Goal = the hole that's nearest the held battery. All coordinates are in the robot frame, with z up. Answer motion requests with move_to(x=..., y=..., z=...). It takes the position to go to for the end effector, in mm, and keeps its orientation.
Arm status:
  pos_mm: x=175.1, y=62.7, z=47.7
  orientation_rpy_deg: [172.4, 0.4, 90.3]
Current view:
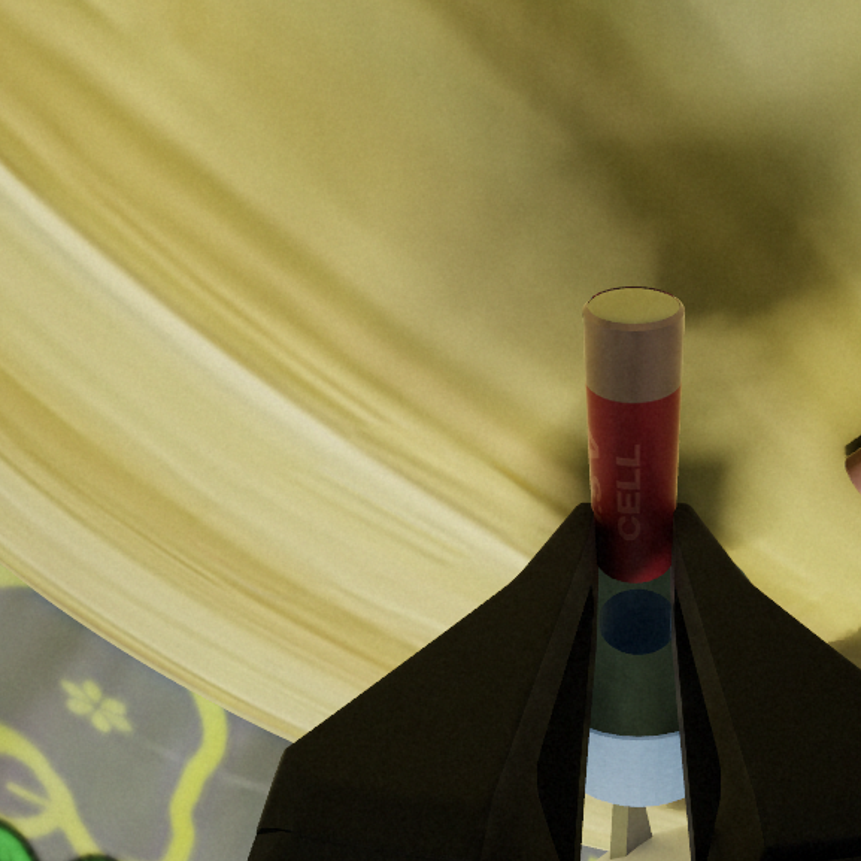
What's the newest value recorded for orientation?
[172.4, 0.4, 90.3]

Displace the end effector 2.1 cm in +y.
move_to(x=175.1, y=83.7, z=47.7)
